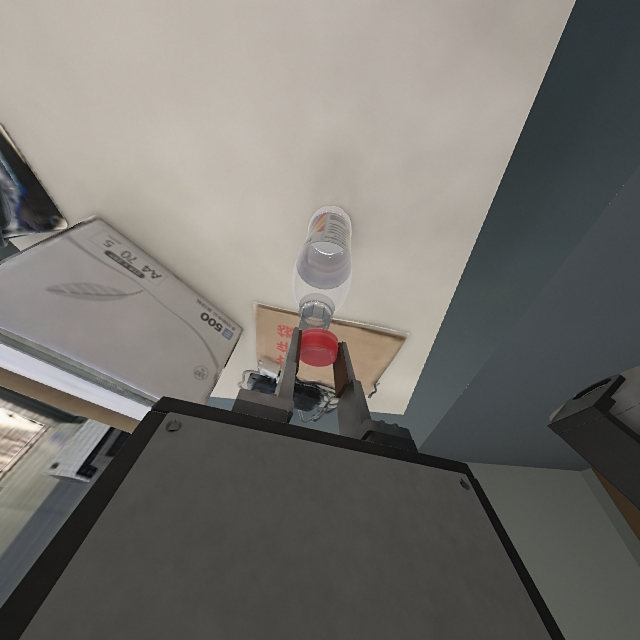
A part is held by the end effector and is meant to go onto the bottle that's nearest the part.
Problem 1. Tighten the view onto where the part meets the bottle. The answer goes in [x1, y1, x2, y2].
[280, 290, 380, 390]
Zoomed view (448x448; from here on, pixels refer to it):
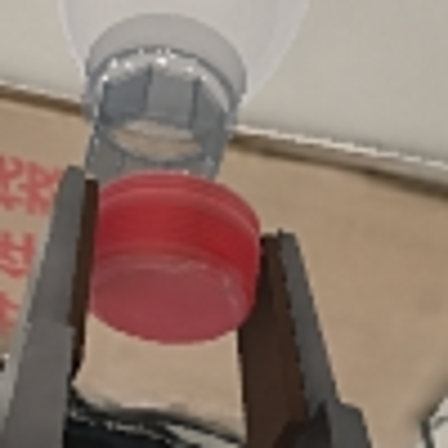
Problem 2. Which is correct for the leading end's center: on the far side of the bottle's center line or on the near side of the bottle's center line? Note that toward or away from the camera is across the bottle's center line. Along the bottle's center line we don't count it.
Far side
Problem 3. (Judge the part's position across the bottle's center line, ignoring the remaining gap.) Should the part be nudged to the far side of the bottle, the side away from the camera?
No
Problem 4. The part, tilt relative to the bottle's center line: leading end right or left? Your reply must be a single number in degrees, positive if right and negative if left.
1
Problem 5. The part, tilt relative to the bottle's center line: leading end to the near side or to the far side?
Near side
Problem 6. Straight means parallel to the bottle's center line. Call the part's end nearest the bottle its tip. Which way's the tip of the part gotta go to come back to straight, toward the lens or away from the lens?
Away
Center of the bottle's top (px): (151, 165)
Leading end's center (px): (175, 221)
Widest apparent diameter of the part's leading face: 171 px
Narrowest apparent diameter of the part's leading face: 97 px
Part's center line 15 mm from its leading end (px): (164, 291)
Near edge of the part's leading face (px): (183, 170)
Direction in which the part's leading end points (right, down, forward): [0.12, -0.77, 0.63]
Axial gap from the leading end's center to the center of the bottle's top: 1.12 cm
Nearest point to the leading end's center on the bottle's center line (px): (143, 208)
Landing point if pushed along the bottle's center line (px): (180, 177)
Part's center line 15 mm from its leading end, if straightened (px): (166, 286)
